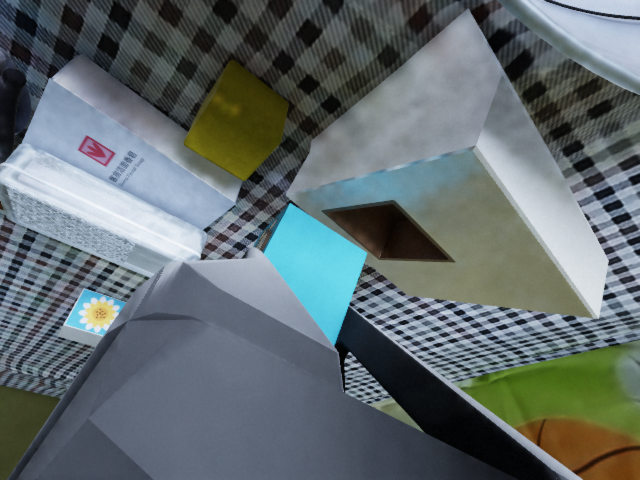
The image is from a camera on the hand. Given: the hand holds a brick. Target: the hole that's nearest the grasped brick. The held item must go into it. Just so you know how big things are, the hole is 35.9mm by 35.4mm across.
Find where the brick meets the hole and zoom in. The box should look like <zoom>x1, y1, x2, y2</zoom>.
<zoom>140, 30, 520, 410</zoom>
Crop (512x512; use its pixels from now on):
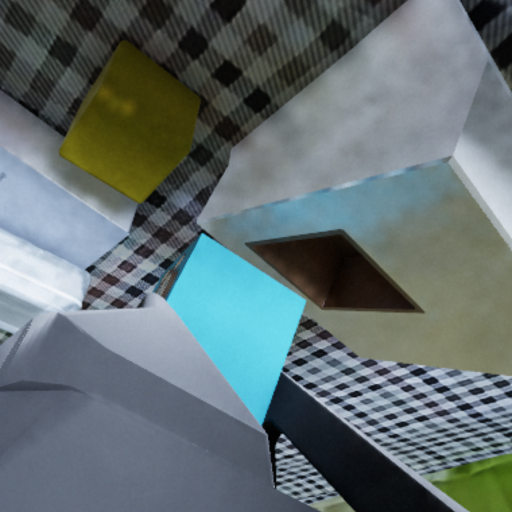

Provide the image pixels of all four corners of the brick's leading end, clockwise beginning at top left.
[200, 231], [307, 299], [251, 328], [162, 274]

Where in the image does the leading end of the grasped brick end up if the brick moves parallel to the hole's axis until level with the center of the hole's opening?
[254, 237]

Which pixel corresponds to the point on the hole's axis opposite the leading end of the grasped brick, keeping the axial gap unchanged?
[308, 327]

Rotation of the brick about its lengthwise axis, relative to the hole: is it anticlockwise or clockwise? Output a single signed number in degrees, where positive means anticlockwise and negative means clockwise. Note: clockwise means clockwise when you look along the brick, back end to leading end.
17

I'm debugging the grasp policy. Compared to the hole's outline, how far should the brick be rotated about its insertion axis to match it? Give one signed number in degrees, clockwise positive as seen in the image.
17°

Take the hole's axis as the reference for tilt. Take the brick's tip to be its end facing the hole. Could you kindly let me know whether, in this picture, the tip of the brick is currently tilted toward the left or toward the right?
The tip is tilted toward the left.

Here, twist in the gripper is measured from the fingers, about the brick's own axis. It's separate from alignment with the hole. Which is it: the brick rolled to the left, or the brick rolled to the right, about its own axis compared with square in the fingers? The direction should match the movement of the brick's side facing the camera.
left

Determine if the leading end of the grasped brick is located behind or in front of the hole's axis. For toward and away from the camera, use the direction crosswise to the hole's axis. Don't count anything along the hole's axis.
in front

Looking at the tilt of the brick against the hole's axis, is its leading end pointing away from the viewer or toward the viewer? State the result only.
away

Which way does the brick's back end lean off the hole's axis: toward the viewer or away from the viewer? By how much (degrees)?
9° toward

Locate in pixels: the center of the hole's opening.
[330, 276]

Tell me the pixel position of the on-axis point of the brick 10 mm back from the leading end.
[215, 316]
